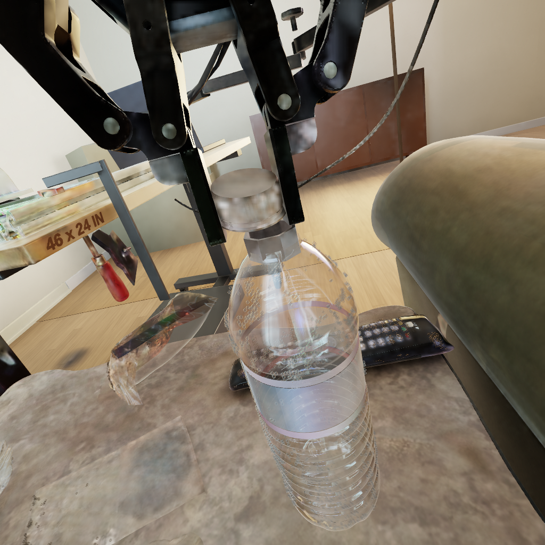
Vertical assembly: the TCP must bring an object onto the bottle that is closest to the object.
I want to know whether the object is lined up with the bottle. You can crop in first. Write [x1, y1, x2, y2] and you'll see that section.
[200, 120, 360, 280]
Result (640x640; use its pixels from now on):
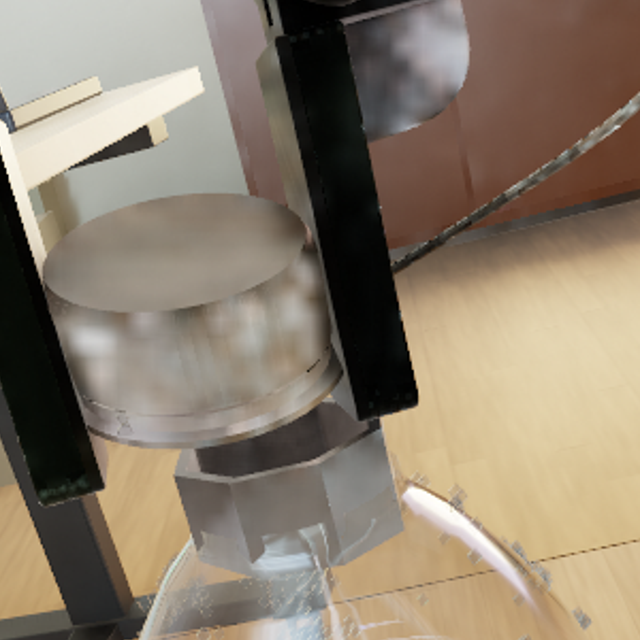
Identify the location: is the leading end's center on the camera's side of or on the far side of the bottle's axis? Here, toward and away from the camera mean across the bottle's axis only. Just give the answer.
camera's side
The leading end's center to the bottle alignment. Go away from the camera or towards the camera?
away
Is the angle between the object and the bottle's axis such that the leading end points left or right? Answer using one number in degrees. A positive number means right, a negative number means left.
-5
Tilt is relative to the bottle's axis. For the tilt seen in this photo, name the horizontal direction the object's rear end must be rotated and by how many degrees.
Left, 5°
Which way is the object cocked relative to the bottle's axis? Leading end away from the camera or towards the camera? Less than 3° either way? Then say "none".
away
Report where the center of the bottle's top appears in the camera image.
(277, 437)
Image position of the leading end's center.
(204, 371)
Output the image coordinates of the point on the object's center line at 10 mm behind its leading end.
(189, 285)
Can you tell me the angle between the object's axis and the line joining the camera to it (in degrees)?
60
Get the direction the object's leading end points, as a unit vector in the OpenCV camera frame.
[0.11, 0.75, 0.65]
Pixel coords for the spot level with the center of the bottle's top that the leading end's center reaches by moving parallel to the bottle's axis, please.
(228, 457)
